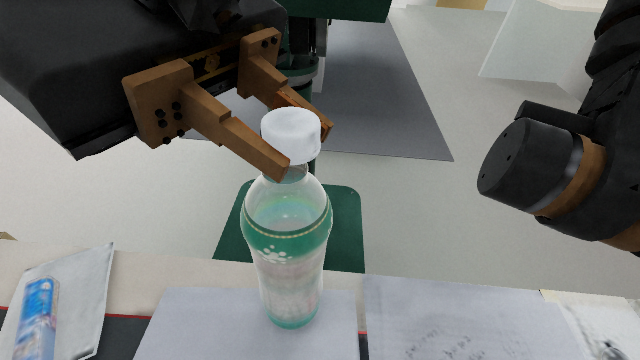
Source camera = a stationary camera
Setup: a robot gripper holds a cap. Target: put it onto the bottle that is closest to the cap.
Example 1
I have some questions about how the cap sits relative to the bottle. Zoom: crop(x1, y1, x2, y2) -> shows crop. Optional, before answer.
crop(250, 90, 350, 190)
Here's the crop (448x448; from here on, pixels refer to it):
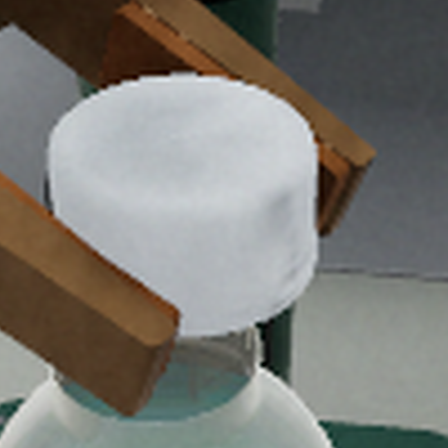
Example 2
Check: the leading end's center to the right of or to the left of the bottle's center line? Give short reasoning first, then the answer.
Leading end at (187, 255), bottle at (152, 296)
Gap along the axis ≈ 6.3 mm
Pushed straight on, it lands at (189, 296)
Its miss has a component of 36.4 px right
Scale that way ≈ 8.25 px/mm
Offset = 36.4 / 8.25 = 4.4 mm
Answer: Right
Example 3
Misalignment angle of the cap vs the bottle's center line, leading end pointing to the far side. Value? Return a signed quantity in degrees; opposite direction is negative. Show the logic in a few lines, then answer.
If it were straight, the cap would be seen about 53° from end-on
It's seen about 53° from end-on
Its rear end leans 53 - 53 = 0°
Answer: 0
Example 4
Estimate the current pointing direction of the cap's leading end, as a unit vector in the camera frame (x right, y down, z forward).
[-0.04, 0.71, 0.70]
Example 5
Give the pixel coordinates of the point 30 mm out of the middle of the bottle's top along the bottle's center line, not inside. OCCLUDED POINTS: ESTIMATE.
(139, 72)
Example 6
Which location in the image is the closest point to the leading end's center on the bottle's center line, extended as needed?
(150, 255)
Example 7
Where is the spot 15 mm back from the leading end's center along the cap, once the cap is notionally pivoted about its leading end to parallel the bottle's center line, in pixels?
(184, 145)
